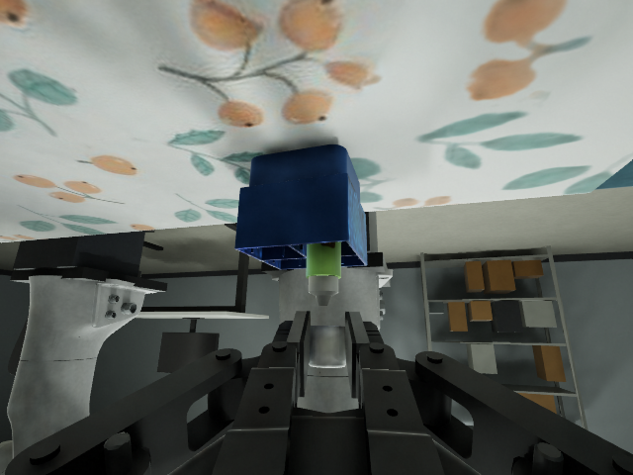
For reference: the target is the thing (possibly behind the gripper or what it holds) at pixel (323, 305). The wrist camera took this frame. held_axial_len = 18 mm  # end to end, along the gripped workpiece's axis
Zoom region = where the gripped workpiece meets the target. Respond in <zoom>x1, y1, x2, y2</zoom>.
<zoom>290, 280, 400, 390</zoom>
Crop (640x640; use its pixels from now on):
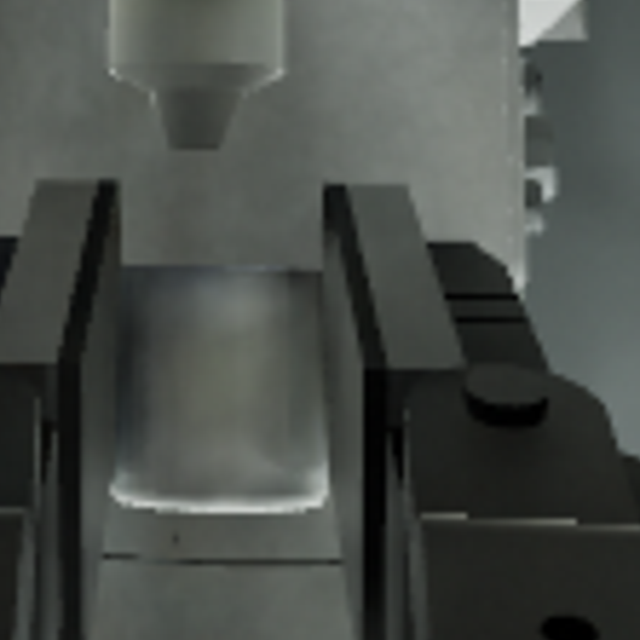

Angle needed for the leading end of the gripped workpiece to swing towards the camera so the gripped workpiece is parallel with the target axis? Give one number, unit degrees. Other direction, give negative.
+1

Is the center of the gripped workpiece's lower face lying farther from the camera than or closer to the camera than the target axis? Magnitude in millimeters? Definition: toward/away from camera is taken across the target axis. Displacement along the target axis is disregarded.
Can't tell exactly from this view: probably between 1.0 mm closer and 27.0 mm farther. A closer look or another angle would help.
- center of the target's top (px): (195, 148)
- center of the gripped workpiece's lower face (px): (219, 269)
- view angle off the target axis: 86 degrees
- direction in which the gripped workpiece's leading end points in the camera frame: [0.01, -0.95, 0.30]
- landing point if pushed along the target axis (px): (220, 150)
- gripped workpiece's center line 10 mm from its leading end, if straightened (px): (219, 394)
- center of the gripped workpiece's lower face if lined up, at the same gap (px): (194, 269)
